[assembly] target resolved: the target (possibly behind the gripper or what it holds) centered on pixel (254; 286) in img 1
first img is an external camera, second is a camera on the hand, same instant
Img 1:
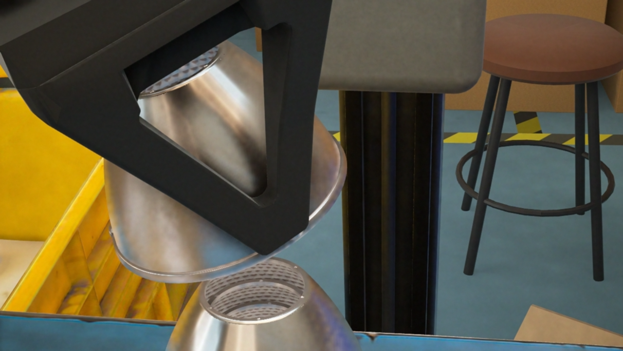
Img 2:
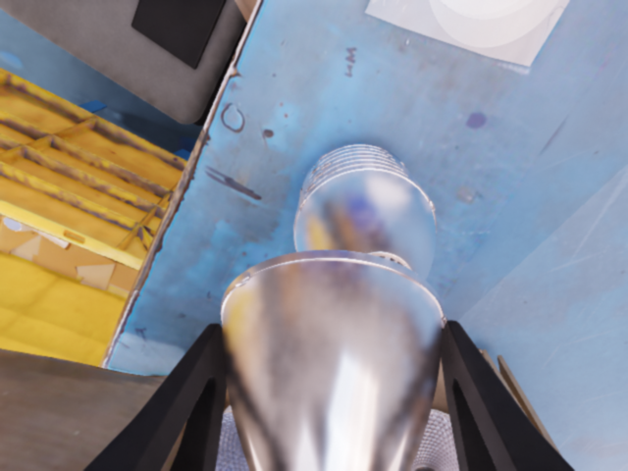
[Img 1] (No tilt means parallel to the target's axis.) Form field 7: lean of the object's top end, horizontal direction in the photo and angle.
Left, 16.0°
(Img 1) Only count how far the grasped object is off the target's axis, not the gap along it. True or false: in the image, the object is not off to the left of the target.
False
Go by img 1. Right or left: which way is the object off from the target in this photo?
It's off to the left.
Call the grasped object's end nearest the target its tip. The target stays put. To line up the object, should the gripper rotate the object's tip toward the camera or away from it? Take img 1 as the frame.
Rotate the tip 3.7° toward the camera.
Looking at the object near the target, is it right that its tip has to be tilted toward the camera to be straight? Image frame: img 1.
Yes
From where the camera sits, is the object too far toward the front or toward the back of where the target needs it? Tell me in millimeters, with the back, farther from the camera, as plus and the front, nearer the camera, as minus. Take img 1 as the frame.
+16.6 mm
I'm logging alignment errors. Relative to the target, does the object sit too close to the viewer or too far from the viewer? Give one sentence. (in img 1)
It sits too far from the viewer.
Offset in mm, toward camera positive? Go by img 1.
-16.6 mm
